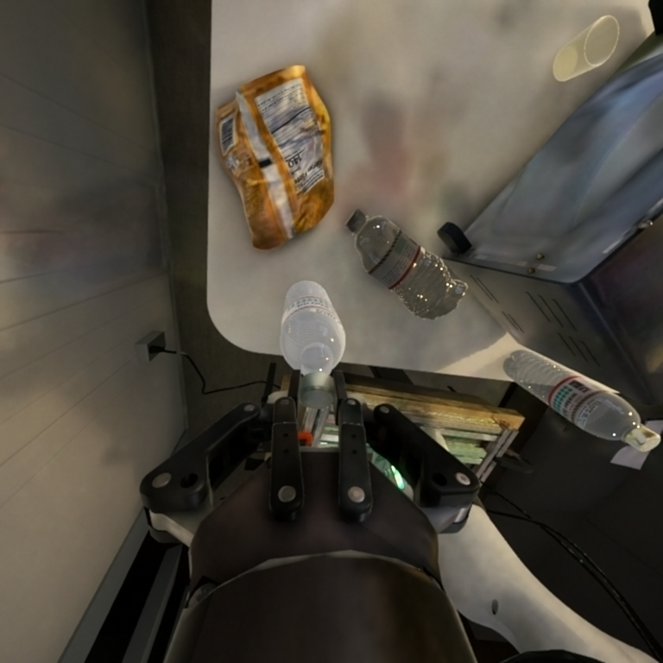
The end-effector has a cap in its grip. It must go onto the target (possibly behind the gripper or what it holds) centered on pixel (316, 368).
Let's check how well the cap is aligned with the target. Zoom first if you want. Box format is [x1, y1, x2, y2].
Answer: [250, 320, 350, 420]
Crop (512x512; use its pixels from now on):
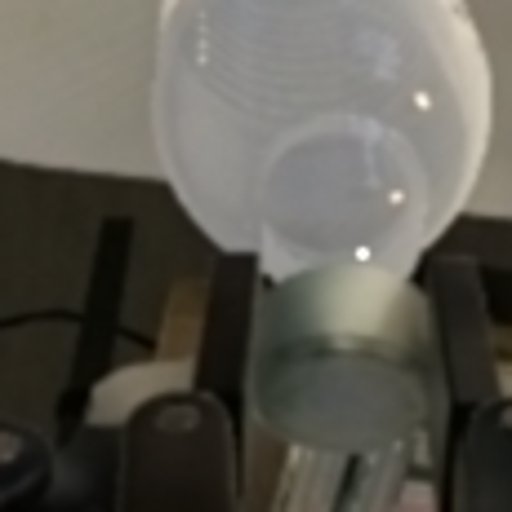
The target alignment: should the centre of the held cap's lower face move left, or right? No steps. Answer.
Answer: right
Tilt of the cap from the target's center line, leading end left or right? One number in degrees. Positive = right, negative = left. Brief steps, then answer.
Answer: Leading end at x=345, y=325
10 mm back along its center line: x=343, y=380
If it were straight, that would be at x=351, y=366
The difference has a component of 9.8 px left
At about 7.06 px/mm, that's 9.8 / 7.06 = 1.4 mm
Its back end leans asin(1.4 / 10) = 8° that way, so its leading end points right
So: 8
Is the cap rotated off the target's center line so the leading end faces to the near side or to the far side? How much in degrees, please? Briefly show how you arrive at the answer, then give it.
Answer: Leading end at x=345, y=325
10 mm back along its center line: x=343, y=380
If it were straight, that would be at x=351, y=366
The difference has a component of 13.8 px to the far side
At about 5.67 px/mm, that's 13.8 / 5.67 = 2.4 mm
Its back end leans asin(2.4 / 10) = 14° that way, so its leading end points to the near side
So: 14 deg to the near side
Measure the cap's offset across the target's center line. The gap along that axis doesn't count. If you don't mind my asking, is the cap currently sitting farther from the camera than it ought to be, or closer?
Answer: farther
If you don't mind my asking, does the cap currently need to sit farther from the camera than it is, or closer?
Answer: closer
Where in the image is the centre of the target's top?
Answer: x=342, y=244
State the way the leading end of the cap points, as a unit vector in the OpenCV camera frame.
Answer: [-0.02, -0.62, 0.79]
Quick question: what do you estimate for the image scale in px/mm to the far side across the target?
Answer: 5.6
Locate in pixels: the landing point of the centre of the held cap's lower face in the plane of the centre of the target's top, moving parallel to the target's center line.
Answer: x=341, y=299
